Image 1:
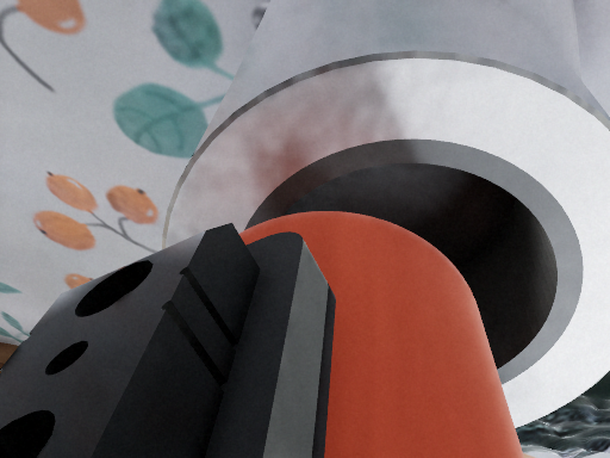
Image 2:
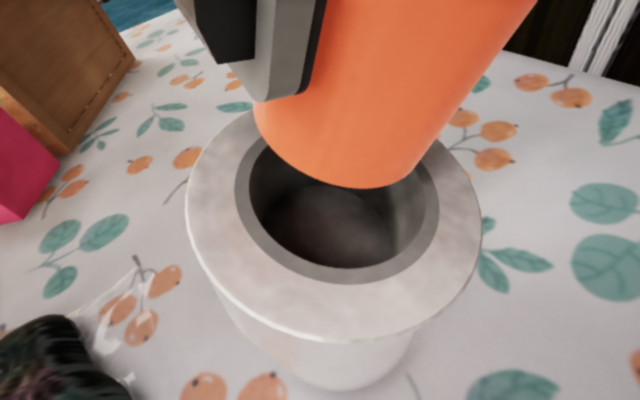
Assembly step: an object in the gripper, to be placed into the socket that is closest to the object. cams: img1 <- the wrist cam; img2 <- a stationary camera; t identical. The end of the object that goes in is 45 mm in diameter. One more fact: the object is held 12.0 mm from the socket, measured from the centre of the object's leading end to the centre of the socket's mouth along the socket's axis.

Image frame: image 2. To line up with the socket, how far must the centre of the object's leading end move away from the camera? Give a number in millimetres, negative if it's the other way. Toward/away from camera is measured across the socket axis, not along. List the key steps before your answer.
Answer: Image 2: leading end at [339, 122], socket at [338, 184]
Image 1: leading end at [325, 342], socket at [400, 294]
Let g be the gap along the axis, d the offset away from image 2's camera, and s the offset to the right in image 2
s ≈ -3.5 mm
In image 2 it looks 15.9 mm out along the axis: 0.63 g + 0.78 d + 0.03 s = 15.9
In image 1 it looks 6.7 mm out along the axis: 0.64 g - 0.31 d - 0.7 s = 6.7
Solving: g = 11.9 mm, d = 10.9 mm
=> -10.9

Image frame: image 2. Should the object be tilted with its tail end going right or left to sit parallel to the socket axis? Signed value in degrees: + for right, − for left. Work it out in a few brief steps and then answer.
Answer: Leading end at [339, 122]
20 mm back along its center line: [365, 49]
If it were straight, that would be at [353, 47]
The difference has a component of 11.6 px right
At about 4.82 px/mm, that's 11.6 / 4.82 = 2.4 mm
Its tail end leans asin(2.4 / 20) = 7° that way, so its leading end points left
=> -7
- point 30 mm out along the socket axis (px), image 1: [408, 453]
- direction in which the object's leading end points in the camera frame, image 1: [0.08, -0.45, 0.89]
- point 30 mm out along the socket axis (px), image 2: [362, 89]
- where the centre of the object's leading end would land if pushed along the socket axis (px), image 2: [333, 153]
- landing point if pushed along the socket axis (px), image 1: [330, 290]

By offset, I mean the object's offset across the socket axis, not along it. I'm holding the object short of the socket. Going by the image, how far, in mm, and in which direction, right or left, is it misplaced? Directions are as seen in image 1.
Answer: 11.4 mm, left

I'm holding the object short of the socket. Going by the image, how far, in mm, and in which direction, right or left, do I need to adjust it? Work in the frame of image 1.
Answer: 11.4 mm, right
